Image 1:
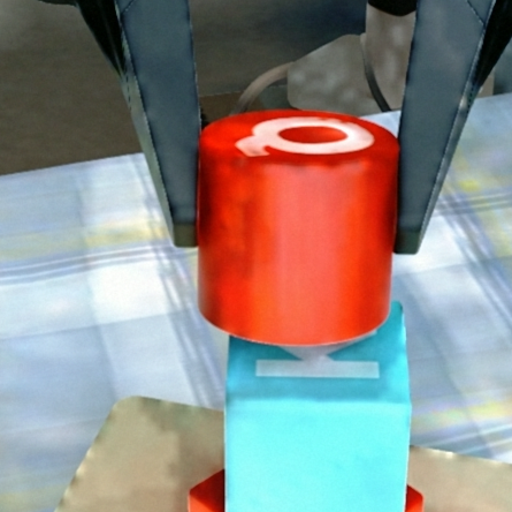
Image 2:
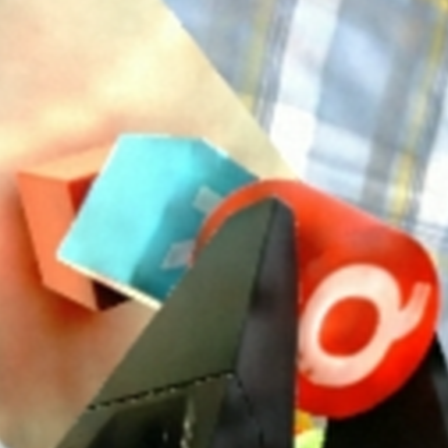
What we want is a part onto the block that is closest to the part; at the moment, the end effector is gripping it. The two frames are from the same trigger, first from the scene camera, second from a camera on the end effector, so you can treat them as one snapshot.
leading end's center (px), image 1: (293, 308)
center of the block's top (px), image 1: (317, 348)
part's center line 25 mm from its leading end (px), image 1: (298, 157)
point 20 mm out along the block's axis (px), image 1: (320, 244)
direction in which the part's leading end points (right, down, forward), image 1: [-0.02, 0.93, 0.38]
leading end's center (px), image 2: (265, 260)
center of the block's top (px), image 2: (223, 245)
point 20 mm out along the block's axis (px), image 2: (293, 262)
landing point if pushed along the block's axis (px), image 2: (238, 253)
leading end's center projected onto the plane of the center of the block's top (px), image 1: (292, 349)
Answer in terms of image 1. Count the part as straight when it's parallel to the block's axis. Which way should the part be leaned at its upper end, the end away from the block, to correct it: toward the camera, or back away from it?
Toward the camera
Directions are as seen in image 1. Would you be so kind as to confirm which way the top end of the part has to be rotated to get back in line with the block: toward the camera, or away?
Toward
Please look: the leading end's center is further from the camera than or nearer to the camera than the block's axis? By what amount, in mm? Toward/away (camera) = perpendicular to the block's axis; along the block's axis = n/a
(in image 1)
nearer, 0.3 mm
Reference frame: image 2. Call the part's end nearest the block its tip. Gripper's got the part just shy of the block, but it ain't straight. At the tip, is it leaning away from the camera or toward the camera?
Away
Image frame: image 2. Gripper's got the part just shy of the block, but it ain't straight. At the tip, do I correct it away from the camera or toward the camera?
Toward
